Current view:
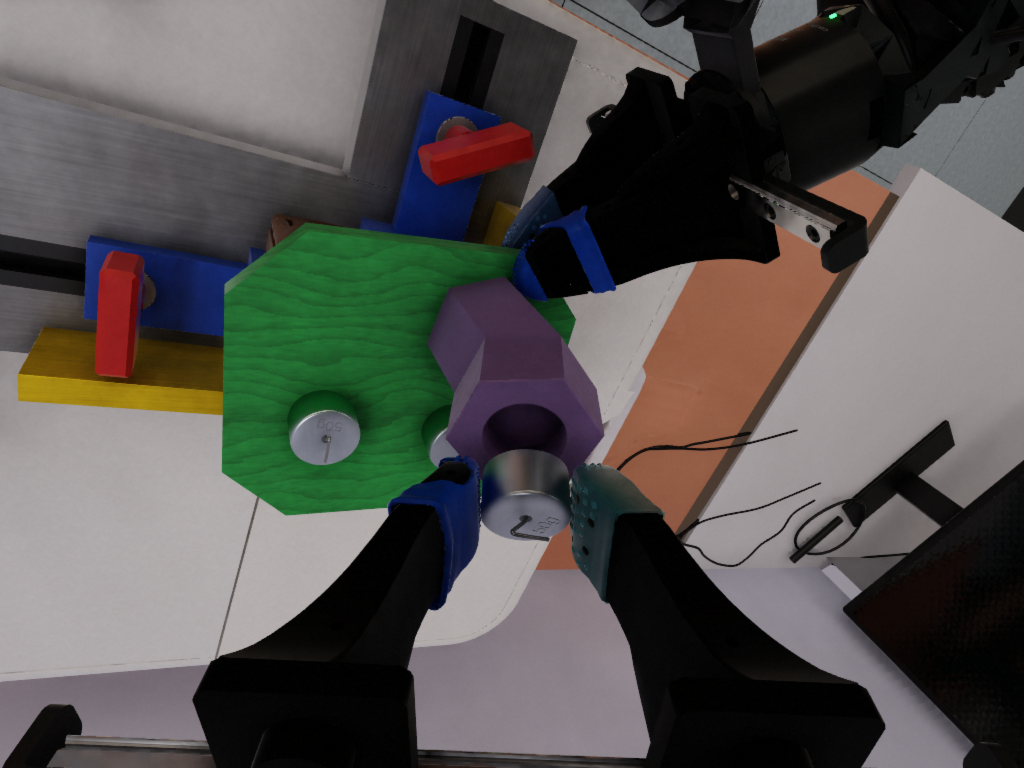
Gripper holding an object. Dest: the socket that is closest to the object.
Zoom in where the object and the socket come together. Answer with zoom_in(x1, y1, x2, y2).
zoom_in(380, 360, 580, 560)
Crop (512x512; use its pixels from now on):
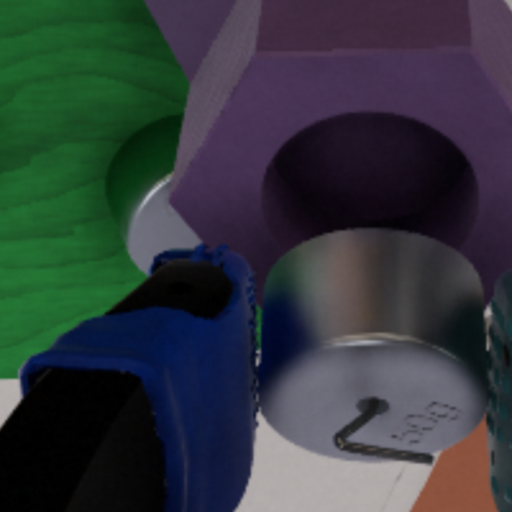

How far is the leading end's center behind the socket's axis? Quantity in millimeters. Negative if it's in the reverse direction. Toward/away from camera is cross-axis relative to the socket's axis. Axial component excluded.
4.6

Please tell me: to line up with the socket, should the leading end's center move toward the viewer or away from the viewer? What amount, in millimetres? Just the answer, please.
toward, 4.6 mm

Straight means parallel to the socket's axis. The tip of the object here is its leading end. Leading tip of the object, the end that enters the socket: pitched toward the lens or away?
Toward the lens

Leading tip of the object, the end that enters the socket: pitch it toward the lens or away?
Away
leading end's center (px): [373, 291]
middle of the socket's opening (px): [369, 201]
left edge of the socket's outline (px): [260, 199]
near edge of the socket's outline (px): [370, 111]
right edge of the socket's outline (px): [479, 202]
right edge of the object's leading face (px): [483, 292]
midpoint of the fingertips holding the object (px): [373, 297]
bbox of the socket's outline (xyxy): [261, 111, 479, 284]
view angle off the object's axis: 55°
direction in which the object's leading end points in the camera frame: [0.02, -0.72, 0.69]
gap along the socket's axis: 10.4 mm
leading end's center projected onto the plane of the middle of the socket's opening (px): [374, 232]
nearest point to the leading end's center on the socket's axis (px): [369, 259]
